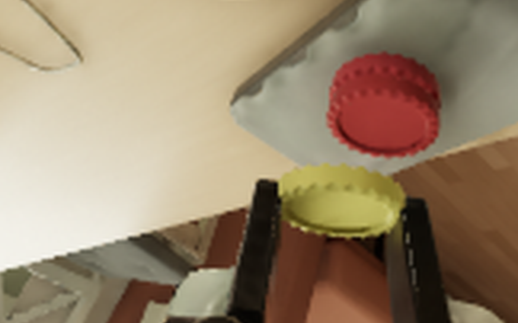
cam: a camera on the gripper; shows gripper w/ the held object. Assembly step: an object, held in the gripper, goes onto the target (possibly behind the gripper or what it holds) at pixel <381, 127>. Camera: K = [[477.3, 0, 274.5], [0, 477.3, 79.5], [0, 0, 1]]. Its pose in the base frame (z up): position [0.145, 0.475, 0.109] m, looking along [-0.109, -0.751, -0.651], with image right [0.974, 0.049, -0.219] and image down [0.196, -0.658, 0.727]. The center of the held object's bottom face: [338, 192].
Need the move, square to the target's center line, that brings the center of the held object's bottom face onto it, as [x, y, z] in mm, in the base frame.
[9.5, -2.9, 0.0]
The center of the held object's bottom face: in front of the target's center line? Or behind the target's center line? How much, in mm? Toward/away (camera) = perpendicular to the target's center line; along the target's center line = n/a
4 mm in front
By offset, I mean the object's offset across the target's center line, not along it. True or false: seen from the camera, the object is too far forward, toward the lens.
True
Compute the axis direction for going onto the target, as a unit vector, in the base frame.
[0.00, 0.00, -1.00]
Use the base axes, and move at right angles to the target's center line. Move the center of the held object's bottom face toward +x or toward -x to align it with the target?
+x
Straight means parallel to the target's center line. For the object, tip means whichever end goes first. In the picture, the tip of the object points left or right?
left
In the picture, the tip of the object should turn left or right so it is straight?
right
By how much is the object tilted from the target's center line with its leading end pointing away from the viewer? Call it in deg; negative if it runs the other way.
-5.3
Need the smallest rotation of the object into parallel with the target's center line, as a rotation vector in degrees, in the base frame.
[-5, -6, 0]
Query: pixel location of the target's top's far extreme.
[376, 158]
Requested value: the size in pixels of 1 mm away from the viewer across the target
2.1
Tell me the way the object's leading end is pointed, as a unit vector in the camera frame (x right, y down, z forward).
[0.12, -0.79, 0.60]
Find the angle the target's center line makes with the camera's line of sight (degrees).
52.5
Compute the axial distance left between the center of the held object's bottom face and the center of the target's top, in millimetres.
25
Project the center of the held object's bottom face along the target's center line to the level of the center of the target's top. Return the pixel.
[350, 115]
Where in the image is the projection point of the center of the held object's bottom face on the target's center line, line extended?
[374, 205]
